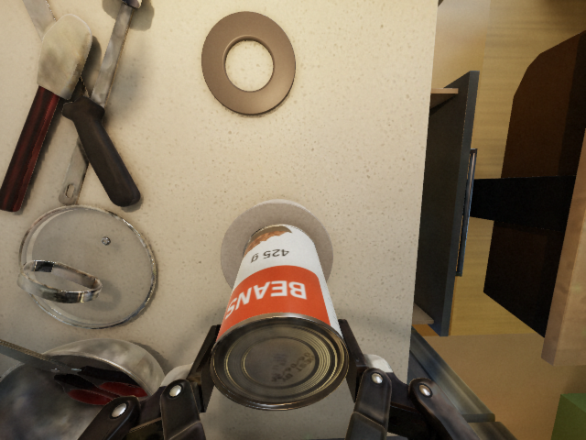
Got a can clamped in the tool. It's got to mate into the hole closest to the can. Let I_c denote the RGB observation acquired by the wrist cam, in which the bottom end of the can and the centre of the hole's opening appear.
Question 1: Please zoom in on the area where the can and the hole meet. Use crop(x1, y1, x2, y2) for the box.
crop(140, 100, 420, 380)
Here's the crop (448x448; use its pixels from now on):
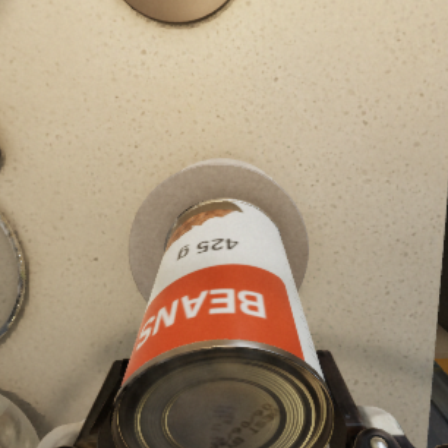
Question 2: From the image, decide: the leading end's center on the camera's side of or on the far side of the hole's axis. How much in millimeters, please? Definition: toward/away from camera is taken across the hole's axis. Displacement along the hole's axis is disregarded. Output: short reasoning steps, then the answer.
Leading end at (225,251), hole at (219,253)
Gap along the axis ≈ 12.5 mm
Pushed straight in, it lands at (225,245)
Its miss has a component of 8.8 px towards the camera
Scale that way ≈ 1.4 px/mm
Offset = 8.8 / 1.4 = 6.3 mm
=> camera's side, 6.3 mm
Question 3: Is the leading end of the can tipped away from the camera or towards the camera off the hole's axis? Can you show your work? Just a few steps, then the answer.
Leading end at (225,251)
50 mm back along its center line: (225,304)
If it were straight, that would be at (223,283)
The difference has a component of 21.1 px away from the camera
At about 1.88 px/mm, that's 21.1 / 1.88 = 11.2 mm
Its rear end leans asin(11.2 / 50) = 13° that way, so its leading end points towards the camera
=> towards
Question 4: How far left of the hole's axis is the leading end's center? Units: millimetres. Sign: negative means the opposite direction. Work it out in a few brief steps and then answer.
Leading end at (225,251), hole at (219,253)
Gap along the axis ≈ 12.5 mm
Pushed straight in, it lands at (225,245)
Its miss has a component of 5.6 px right
Scale that way ≈ 1.46 px/mm
Offset = 5.6 / 1.46 = 3.8 mm
=> -3.8
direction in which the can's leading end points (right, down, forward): [-0.05, -0.37, 0.93]
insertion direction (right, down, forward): [-0.04, -0.15, 0.99]
